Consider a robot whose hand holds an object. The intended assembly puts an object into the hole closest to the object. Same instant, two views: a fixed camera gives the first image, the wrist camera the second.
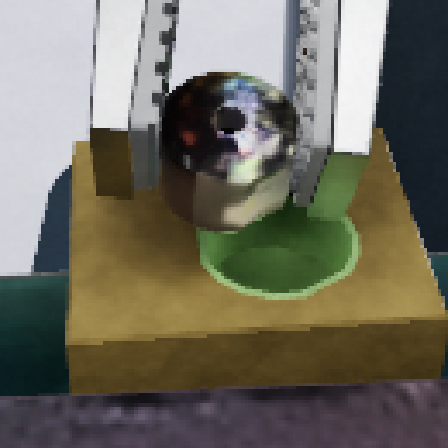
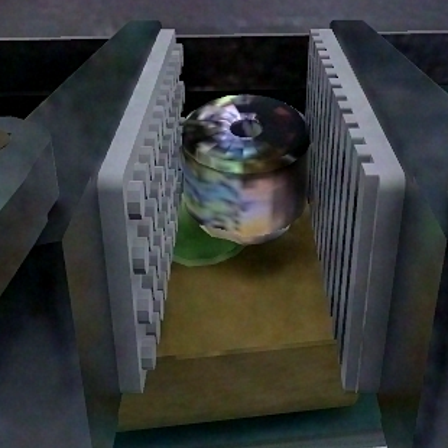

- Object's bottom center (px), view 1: (220, 194)
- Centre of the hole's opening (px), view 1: (277, 240)
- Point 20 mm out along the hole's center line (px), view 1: (283, 124)
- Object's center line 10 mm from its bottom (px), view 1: (226, 151)
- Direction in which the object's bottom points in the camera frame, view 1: [-0.10, 0.66, 0.74]
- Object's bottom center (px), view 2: (245, 218)
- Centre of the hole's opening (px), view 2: (192, 204)
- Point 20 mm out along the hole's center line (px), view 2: (196, 122)
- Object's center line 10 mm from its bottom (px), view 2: (245, 166)
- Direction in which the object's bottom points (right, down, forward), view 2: [0.01, 0.69, 0.73]
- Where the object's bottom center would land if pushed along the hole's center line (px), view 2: (242, 232)
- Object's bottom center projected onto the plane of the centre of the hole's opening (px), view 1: (220, 216)

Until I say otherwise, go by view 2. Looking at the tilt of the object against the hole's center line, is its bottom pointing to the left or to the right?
Right

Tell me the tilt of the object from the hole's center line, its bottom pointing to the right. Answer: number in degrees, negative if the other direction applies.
6

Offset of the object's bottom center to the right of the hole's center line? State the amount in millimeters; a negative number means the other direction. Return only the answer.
8.6

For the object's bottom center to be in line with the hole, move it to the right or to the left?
Left

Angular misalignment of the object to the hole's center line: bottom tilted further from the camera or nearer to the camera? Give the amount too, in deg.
Nearer, 15°

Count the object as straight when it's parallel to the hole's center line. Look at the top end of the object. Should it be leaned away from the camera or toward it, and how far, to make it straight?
Toward the camera, 15 degrees

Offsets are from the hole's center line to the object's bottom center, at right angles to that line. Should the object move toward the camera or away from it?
away

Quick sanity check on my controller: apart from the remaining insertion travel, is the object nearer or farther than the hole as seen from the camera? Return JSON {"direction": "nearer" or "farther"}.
{"direction": "nearer"}

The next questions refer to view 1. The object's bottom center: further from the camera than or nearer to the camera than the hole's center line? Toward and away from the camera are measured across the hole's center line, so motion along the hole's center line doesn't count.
Further

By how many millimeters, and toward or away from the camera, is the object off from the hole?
5.0 mm away from the camera.
